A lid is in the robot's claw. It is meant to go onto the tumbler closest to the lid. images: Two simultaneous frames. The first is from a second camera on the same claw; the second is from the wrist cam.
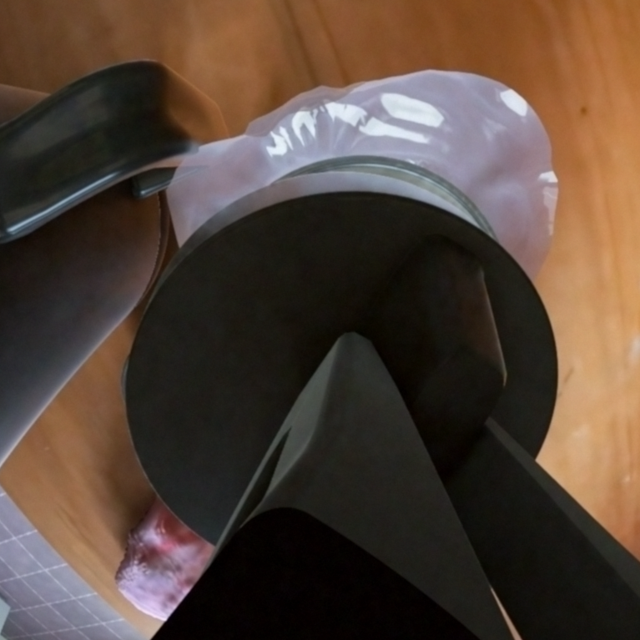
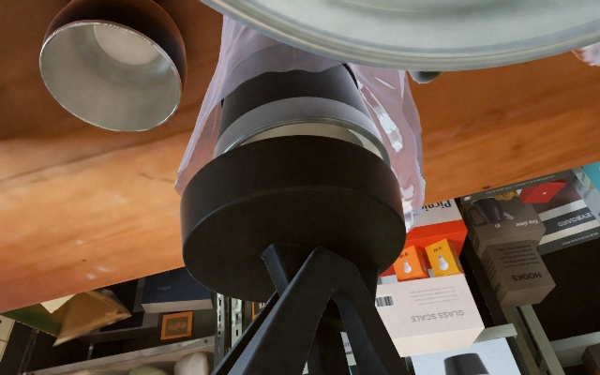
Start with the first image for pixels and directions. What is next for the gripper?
Shift the lid 8.1 mm right and 3.4 mm closer to the camera. Then slide it straight on.
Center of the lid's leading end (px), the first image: (341, 380)
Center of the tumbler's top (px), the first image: (363, 319)
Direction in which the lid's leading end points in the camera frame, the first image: [-0.18, -0.40, 0.90]
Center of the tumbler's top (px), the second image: (302, 188)
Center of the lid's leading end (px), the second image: (292, 213)
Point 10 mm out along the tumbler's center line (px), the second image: (305, 208)
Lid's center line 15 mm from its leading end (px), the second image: (296, 251)
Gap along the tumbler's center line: 16.8 mm
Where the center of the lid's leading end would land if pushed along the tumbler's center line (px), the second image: (288, 177)
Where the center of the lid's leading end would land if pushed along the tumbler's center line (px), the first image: (332, 346)

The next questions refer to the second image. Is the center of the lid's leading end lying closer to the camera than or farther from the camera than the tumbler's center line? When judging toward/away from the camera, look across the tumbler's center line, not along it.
Closer

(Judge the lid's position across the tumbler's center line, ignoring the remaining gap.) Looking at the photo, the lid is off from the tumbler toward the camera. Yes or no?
Yes
